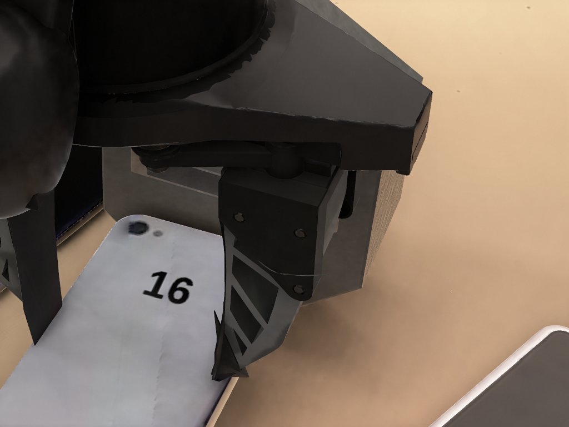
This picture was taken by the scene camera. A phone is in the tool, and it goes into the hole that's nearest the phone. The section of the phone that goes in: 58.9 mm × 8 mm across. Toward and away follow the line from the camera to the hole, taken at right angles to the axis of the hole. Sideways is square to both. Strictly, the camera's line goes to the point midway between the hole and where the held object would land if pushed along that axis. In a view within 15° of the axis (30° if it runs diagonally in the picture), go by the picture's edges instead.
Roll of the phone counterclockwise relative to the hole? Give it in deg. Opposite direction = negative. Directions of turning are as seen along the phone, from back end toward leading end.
2.7
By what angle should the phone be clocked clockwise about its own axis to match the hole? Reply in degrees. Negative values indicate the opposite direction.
2.7
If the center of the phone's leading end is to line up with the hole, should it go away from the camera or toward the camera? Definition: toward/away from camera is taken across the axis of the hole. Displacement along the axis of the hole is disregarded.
toward
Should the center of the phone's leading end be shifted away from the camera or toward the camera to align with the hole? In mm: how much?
toward, 16.3 mm
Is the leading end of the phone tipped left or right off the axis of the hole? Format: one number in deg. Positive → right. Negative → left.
0.7
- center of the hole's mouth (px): (233, 190)
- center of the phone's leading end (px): (208, 240)
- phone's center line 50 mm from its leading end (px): (144, 347)
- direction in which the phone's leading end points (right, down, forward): [0.34, -0.62, 0.71]
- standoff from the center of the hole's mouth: 9.2 mm
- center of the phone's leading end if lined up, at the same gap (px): (222, 208)
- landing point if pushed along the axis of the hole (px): (219, 222)
